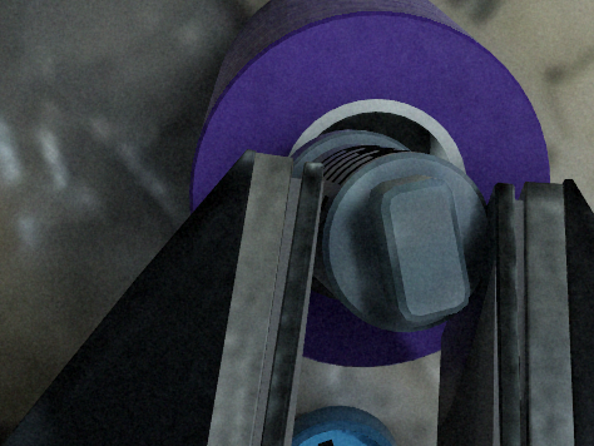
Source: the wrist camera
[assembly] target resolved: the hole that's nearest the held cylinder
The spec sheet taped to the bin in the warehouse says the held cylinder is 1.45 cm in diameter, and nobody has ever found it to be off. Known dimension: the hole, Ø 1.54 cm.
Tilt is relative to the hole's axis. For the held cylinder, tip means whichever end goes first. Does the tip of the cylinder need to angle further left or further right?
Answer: Further right

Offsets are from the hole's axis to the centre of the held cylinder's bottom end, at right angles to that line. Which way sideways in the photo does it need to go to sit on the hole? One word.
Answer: right

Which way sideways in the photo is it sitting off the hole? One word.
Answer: left

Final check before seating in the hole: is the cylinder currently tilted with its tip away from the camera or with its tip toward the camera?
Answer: It is tilted with its tip 9° away from the camera.

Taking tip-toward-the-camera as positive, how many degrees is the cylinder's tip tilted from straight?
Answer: -9 degrees
